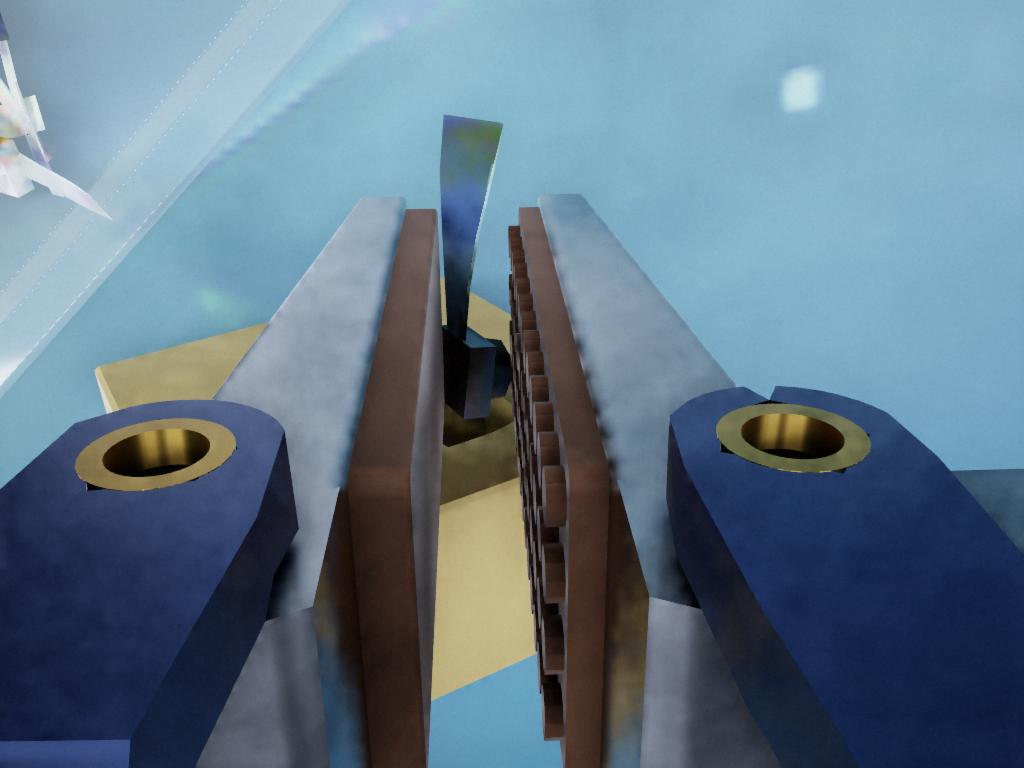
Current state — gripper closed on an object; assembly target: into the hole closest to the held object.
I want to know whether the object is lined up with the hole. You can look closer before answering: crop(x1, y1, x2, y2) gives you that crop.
crop(110, 40, 700, 630)
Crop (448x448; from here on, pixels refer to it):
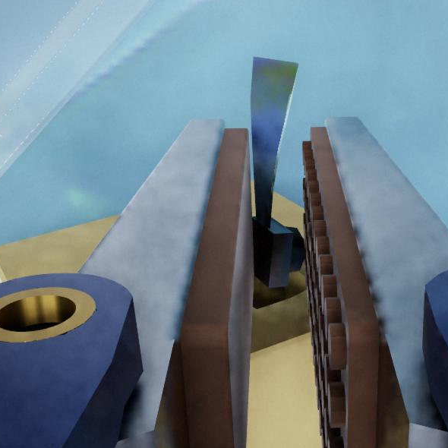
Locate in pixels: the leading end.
(274, 276)
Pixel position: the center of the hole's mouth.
(263, 283)
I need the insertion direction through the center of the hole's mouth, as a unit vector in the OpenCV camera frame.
[0.09, 0.90, 0.43]
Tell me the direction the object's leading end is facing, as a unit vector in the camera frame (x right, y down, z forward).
[-0.09, 0.93, 0.36]
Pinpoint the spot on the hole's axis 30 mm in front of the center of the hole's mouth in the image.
(237, 77)
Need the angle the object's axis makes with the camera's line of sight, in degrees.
67.5°
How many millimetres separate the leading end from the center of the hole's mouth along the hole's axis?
4.5 mm
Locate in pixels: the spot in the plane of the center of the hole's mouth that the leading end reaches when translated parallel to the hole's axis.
(278, 305)
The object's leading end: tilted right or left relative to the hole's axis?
Left
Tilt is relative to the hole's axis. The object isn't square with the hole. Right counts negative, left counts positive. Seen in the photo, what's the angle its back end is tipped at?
-10.6°
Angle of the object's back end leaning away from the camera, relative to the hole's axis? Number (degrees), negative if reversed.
3.1
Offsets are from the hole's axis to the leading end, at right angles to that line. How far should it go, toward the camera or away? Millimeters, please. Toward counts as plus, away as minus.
-7.5 mm
